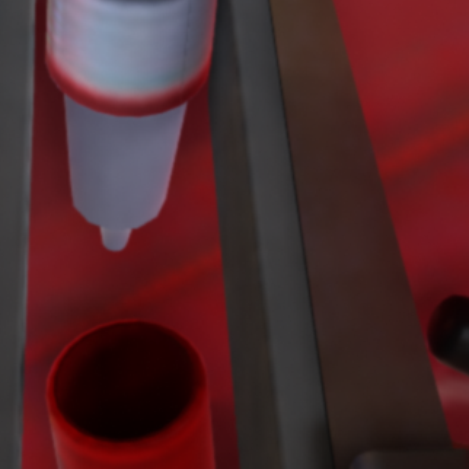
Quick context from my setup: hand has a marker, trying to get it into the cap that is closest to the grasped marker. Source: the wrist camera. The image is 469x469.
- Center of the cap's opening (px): [126, 380]
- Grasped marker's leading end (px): [114, 241]
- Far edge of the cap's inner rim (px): [120, 325]
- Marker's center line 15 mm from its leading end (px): [124, 131]
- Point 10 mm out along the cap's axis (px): [118, 308]
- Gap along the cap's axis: 0.016 m
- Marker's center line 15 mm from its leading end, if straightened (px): [101, 122]
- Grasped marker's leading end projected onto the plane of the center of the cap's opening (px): [127, 356]
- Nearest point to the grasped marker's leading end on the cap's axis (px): [113, 264]
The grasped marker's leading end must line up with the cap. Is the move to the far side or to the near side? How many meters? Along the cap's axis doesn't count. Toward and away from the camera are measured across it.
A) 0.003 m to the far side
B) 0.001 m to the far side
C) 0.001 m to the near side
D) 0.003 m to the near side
D
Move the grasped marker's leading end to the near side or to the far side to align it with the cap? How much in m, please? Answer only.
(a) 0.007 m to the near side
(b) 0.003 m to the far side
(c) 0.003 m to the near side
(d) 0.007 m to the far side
c
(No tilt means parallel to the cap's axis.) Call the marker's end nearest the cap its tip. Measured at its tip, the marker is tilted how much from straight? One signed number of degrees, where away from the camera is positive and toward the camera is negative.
+6°
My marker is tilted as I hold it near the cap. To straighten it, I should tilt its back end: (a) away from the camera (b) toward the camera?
a
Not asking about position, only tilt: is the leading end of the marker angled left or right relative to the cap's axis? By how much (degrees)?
8° left
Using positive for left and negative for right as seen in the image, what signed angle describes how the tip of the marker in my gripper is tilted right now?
8°
